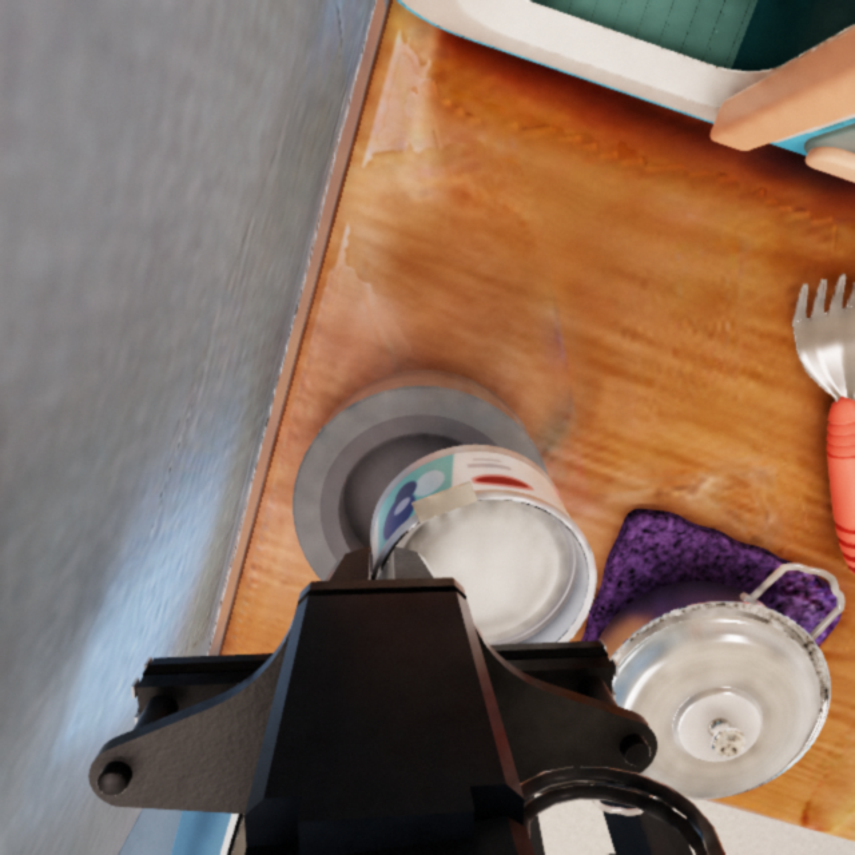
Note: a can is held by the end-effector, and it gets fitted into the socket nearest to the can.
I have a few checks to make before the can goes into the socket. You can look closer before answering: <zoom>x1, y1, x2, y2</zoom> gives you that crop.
<zoom>270, 330, 660, 720</zoom>
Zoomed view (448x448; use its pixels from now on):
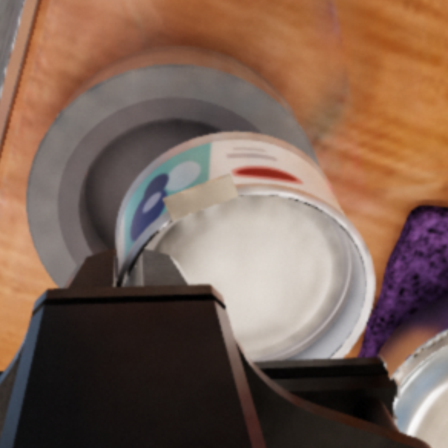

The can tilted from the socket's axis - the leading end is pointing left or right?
Left

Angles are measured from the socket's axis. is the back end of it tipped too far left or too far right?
right

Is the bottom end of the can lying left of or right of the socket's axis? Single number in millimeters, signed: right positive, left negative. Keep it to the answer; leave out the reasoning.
16.7

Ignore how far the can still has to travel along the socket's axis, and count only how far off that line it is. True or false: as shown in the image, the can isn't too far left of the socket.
True

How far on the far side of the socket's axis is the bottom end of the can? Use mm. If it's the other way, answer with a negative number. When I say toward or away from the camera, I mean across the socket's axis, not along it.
-9.5

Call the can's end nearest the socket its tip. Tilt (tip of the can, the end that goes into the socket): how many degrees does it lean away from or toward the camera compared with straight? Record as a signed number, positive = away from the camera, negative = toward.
-7°

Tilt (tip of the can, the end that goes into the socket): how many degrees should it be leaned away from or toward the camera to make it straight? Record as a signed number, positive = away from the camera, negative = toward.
7°

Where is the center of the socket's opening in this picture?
(175, 211)

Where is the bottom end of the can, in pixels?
(228, 232)

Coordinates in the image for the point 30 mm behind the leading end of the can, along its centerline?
(245, 297)

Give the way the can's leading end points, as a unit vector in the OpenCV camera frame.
[-0.08, -0.39, 0.92]

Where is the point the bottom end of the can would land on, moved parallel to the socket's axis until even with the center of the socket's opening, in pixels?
(222, 185)

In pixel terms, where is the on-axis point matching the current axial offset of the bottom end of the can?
(172, 262)

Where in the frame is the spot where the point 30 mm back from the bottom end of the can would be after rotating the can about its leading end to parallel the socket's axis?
(234, 284)
